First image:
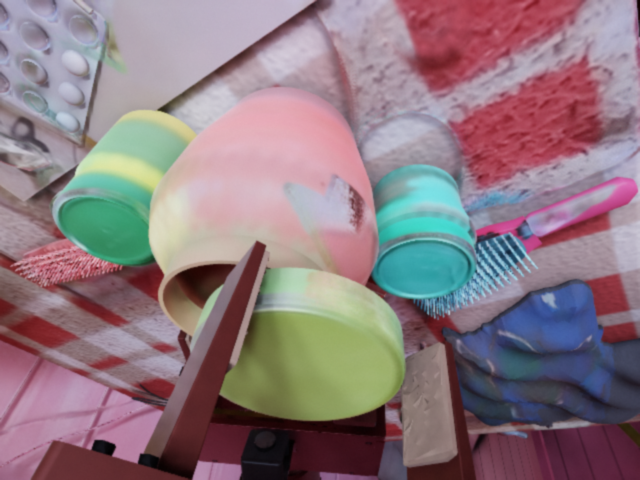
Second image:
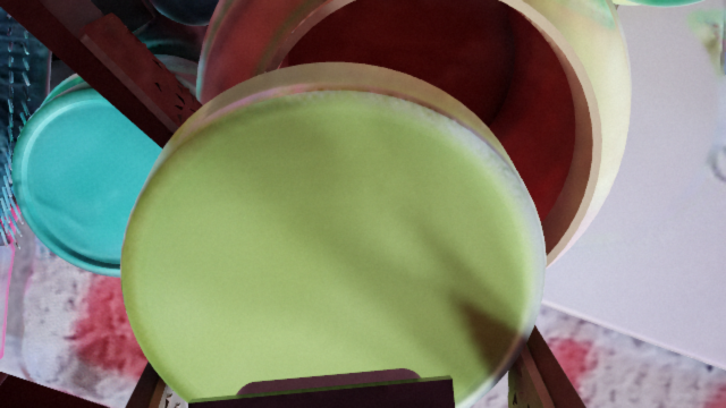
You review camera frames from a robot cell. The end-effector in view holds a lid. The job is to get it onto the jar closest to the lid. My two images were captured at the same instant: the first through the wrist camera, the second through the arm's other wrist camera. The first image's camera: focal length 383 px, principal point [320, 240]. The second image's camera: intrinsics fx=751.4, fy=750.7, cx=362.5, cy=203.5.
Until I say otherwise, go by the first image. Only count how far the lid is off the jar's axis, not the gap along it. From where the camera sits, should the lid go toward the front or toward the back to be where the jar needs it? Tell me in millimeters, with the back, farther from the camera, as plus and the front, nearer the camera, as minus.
+7.5 mm

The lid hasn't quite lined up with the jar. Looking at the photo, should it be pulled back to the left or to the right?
It should be pulled back to the left.

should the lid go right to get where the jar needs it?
no

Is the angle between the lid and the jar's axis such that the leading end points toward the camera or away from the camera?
Away

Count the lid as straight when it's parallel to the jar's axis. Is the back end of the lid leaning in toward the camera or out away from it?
toward

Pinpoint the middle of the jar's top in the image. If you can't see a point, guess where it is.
[246, 316]

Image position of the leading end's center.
[301, 338]

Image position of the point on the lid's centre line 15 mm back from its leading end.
[296, 370]

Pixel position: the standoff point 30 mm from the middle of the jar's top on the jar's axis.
[229, 382]

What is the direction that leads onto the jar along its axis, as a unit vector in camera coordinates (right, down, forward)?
[0.09, -0.73, 0.68]

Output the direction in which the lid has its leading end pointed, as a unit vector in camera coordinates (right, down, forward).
[0.08, -0.65, 0.76]

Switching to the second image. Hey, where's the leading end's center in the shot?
[335, 253]

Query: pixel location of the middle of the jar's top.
[422, 160]

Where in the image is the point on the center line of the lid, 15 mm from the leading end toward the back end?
[336, 290]

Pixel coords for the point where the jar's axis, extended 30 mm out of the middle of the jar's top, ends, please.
[433, 208]

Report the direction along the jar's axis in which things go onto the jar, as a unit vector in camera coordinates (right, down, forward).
[0.01, -0.35, 0.94]

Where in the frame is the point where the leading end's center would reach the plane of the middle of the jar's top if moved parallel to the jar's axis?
[337, 235]

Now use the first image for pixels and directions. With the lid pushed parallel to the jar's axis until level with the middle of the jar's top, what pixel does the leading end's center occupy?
[303, 318]
